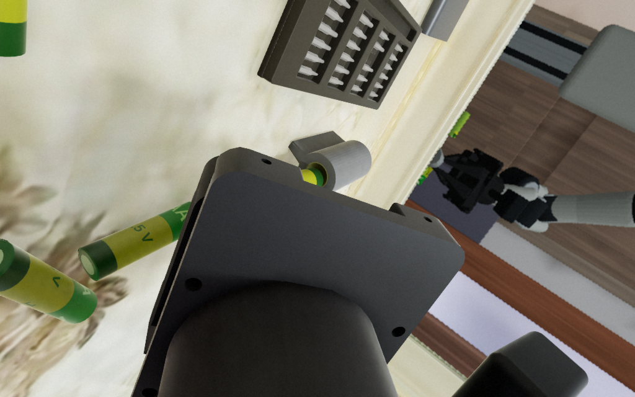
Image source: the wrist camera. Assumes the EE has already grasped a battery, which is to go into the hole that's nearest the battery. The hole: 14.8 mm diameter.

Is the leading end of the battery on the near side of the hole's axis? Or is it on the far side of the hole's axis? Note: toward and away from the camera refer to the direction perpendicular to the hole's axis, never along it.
far side
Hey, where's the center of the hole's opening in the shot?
(316, 175)
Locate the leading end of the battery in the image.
(313, 179)
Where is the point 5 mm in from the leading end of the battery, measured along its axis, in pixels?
(308, 180)
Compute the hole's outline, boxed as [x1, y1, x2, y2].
[305, 162, 327, 187]
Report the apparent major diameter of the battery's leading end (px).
24
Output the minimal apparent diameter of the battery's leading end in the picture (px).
19
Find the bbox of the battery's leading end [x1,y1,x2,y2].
[304, 167, 323, 190]
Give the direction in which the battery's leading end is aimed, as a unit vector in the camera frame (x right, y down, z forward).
[0.54, -0.19, 0.82]
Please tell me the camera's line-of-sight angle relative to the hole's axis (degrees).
35
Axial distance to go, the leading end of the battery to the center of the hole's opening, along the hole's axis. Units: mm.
0.9 mm
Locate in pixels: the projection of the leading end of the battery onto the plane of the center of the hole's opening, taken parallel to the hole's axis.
(314, 178)
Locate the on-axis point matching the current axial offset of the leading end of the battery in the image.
(315, 175)
